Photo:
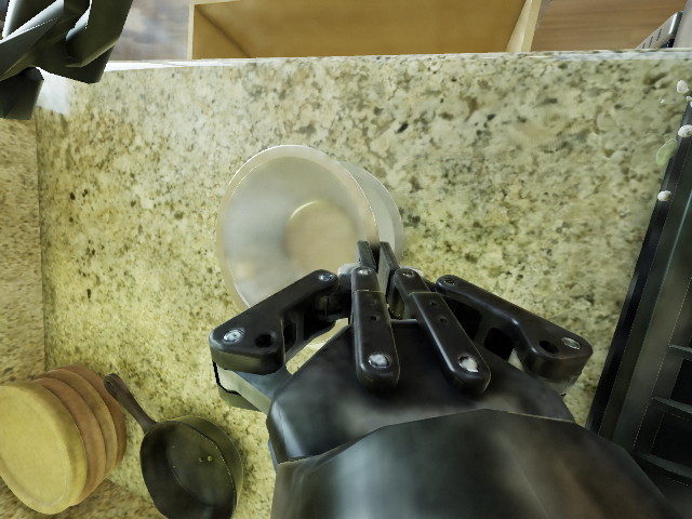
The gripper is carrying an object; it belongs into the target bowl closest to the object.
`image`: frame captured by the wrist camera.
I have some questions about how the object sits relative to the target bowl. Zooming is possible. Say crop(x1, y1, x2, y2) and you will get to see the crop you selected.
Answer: crop(240, 100, 510, 370)
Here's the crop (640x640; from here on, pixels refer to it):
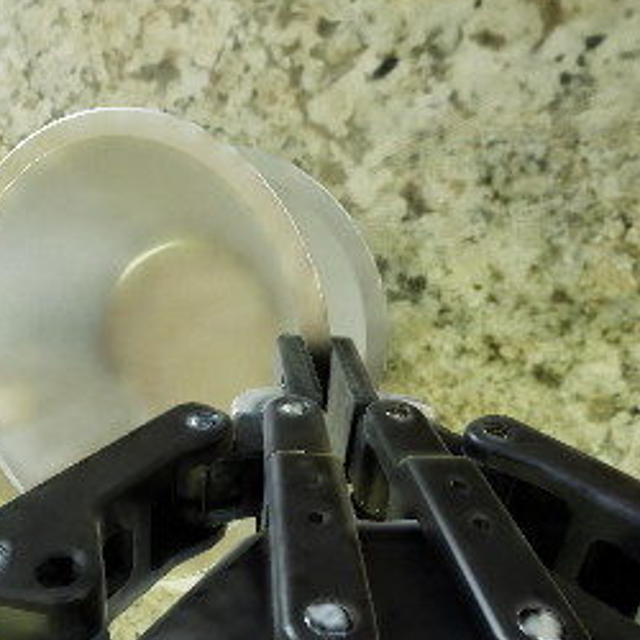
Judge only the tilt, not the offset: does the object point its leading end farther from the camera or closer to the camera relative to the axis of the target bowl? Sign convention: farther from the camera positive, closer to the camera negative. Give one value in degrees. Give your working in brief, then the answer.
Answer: Leading end at (190, 341)
30 mm back along its center line: (142, 349)
If it were straight, that would be at (154, 347)
The difference has a component of 13.4 px farther from the camera
At about 2.81 px/mm, that's 13.4 / 2.81 = 4.8 mm
Its tail end leans asin(4.8 / 30) = 9° that way, so its leading end points closer to the camera
=> -9
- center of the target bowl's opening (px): (195, 336)
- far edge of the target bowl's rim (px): (51, 358)
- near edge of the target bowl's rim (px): (365, 310)
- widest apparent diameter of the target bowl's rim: 340 px
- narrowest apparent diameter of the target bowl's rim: 314 px
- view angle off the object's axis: 32 deg
